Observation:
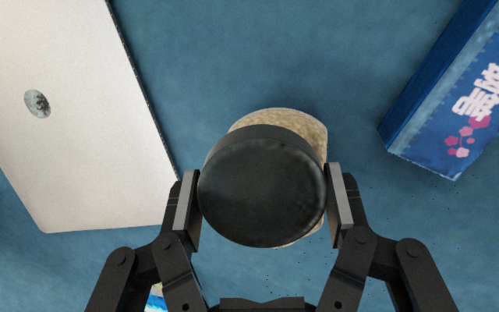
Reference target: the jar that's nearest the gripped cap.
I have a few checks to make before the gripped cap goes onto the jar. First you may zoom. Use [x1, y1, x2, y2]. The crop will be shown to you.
[150, 20, 420, 290]
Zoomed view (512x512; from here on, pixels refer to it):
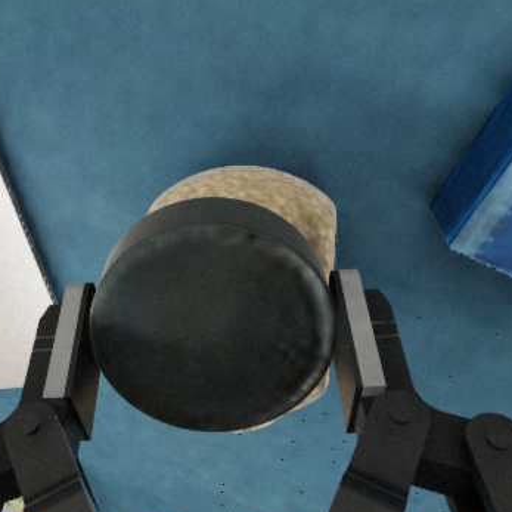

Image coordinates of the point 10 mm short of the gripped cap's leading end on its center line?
(212, 321)

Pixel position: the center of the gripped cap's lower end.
(212, 302)

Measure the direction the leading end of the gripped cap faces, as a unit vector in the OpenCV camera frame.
[0.05, -0.45, 0.89]

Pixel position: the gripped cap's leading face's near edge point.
(246, 200)

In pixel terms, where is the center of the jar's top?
(217, 367)

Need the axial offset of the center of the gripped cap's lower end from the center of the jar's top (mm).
8

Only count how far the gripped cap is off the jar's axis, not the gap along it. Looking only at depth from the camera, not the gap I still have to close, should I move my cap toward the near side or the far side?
Toward the far side.

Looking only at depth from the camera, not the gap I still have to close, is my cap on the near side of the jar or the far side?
It's on the near side.

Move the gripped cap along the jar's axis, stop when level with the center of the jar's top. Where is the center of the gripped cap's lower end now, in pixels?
(217, 289)

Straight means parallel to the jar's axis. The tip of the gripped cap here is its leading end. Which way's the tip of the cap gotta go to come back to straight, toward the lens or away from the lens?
Toward

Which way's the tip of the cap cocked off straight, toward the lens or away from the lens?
Away
